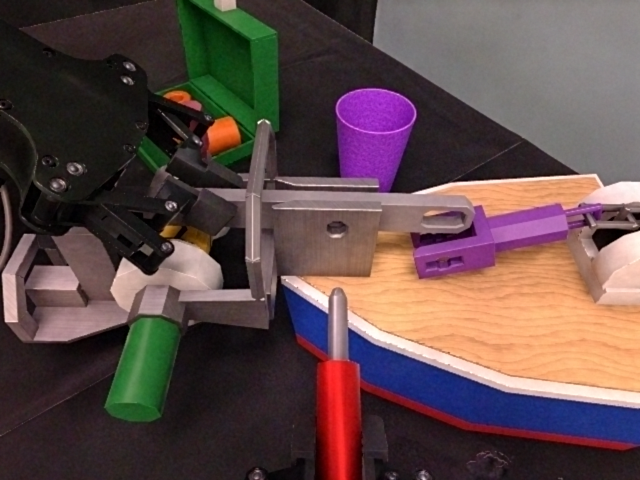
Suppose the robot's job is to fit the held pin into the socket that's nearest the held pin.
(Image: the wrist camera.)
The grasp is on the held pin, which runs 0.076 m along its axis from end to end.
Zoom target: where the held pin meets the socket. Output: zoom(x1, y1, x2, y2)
zoom(250, 210, 450, 410)
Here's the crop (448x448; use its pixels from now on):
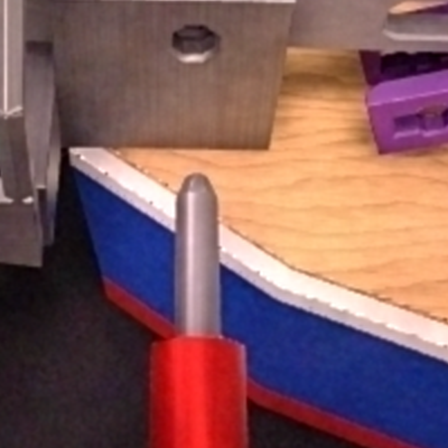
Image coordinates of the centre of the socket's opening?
(194, 43)
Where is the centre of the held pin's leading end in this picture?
(196, 176)
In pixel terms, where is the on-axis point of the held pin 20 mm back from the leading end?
(197, 276)
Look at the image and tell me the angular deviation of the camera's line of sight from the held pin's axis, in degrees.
64
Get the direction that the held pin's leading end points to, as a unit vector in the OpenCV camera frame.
[0.02, -0.85, 0.53]
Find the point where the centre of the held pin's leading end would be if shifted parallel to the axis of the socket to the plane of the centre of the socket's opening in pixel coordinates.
(194, 53)
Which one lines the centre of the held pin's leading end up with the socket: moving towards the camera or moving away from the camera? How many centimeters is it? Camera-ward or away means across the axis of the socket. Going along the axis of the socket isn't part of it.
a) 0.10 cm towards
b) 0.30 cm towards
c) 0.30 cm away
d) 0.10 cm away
b
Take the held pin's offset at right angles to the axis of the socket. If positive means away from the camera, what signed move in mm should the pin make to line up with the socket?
-3.0 mm
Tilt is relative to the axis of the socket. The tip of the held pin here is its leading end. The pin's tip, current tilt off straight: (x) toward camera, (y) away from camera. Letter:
x
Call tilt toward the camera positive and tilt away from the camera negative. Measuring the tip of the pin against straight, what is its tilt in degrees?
+9°
